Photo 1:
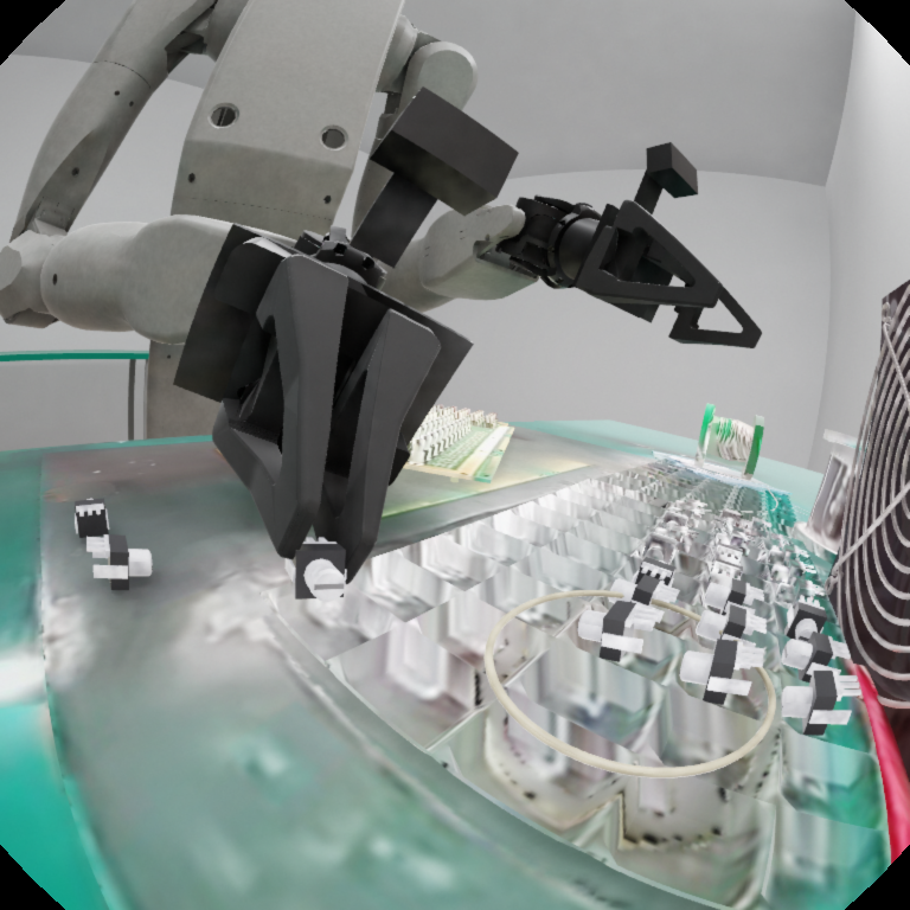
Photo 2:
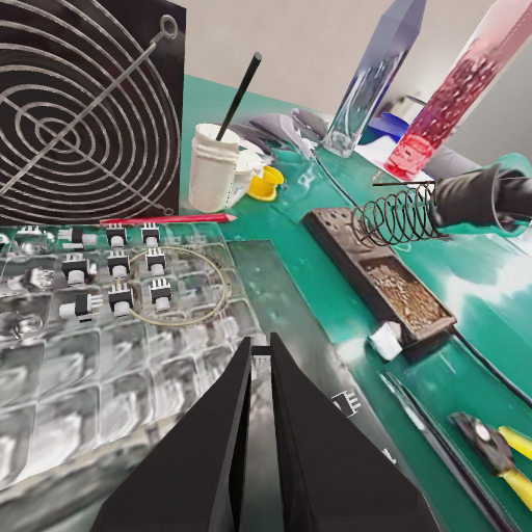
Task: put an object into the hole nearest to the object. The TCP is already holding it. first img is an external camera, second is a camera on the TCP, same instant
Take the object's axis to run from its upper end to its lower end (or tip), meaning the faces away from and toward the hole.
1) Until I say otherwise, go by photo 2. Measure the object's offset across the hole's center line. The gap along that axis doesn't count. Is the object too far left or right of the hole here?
right

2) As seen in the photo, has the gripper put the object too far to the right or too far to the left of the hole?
It has put it too far to the right.

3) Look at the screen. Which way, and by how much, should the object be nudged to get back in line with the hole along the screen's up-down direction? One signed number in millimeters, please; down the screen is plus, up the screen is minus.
-1.9 mm

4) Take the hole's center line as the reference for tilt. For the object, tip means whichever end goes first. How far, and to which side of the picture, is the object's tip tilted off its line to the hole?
2.7° to the right

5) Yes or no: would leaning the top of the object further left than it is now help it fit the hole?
no

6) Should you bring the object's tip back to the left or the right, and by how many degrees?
The left, 2.7°

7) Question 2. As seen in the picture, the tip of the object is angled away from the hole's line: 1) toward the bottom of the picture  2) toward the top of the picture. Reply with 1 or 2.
2

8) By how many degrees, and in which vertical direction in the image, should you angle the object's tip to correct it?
10.6° down

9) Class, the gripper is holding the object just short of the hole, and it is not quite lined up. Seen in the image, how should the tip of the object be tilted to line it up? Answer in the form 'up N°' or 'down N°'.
down 10.6°
